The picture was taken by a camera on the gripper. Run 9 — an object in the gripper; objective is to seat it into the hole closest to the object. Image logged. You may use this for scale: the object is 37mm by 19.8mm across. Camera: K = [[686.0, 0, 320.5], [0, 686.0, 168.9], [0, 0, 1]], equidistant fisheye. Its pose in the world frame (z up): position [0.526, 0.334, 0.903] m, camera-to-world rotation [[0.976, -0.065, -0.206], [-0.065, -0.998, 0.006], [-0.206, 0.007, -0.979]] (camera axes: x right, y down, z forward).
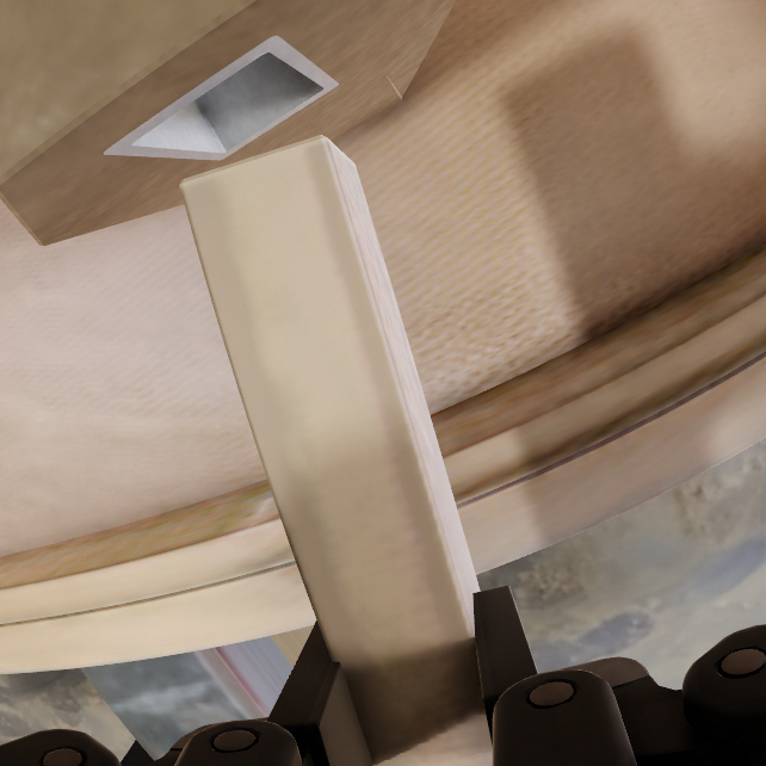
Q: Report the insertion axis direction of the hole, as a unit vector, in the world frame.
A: [-0.46, 0.89, 0.00]

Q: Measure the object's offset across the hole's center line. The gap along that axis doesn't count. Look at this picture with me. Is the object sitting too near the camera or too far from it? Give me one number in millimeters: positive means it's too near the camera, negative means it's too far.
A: +3.4 mm

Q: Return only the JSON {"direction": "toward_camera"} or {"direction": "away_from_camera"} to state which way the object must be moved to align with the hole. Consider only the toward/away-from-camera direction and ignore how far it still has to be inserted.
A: {"direction": "away_from_camera"}

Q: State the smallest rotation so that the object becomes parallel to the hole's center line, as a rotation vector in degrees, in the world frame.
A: [4, 2, 14]

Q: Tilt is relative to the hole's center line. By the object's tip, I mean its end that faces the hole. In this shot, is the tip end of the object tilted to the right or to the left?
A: It's tilted to the right.

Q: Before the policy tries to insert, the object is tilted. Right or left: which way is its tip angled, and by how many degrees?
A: Right, 14 degrees

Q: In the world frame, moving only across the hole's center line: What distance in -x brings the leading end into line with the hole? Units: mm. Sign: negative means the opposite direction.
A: 1.2

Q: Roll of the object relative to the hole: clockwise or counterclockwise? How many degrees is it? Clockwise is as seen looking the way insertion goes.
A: 4° clockwise

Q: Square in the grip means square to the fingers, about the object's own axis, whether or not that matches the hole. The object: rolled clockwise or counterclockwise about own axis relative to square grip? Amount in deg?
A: 1° counterclockwise

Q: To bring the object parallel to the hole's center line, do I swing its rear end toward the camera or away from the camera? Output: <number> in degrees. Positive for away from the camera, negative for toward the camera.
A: 1

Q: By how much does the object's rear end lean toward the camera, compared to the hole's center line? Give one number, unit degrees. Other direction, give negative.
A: 1

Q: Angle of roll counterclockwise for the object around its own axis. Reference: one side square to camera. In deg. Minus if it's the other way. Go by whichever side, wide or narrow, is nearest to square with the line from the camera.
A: 10
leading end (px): [279, 169]
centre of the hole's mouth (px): [241, 112]
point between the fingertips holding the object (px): [424, 656]
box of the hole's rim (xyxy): [129, 51, 325, 153]
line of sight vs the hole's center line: 77°
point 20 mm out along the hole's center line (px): [306, 222]
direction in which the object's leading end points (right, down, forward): [-0.28, -0.95, 0.12]
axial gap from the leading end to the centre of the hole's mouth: 11.3 mm
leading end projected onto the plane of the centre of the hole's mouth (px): [242, 106]
